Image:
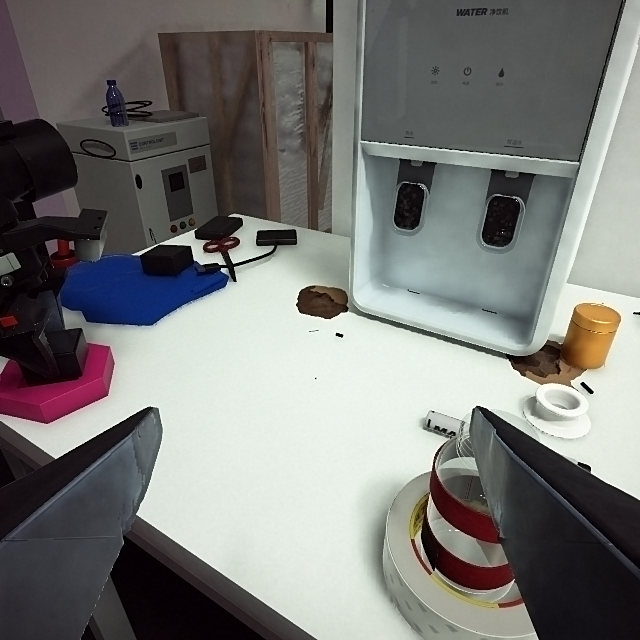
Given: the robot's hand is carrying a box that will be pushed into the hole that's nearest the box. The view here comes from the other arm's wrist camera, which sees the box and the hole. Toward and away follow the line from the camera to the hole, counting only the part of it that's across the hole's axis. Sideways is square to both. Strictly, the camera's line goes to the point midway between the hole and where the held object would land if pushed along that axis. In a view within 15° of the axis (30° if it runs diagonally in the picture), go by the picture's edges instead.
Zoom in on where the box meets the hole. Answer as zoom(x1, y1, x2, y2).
zoom(0, 290, 160, 450)
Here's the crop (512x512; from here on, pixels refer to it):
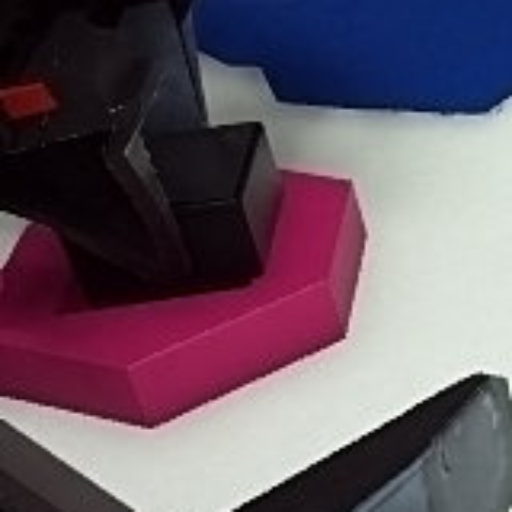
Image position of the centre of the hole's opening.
(172, 251)
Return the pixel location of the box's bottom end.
(191, 248)
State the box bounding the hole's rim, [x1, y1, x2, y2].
[51, 192, 279, 316]
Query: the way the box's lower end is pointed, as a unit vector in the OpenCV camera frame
[0.00, 0.86, 0.51]
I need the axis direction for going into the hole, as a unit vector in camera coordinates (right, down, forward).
[0.01, 0.86, 0.51]
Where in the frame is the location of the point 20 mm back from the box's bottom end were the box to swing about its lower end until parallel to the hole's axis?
(172, 196)
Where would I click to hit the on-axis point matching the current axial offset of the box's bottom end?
(171, 249)
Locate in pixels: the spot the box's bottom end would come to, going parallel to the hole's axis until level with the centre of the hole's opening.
(192, 249)
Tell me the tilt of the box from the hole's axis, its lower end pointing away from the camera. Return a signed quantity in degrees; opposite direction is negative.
0
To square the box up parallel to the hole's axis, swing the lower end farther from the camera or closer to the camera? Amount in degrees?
0°
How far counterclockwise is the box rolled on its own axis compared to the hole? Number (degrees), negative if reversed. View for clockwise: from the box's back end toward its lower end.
1
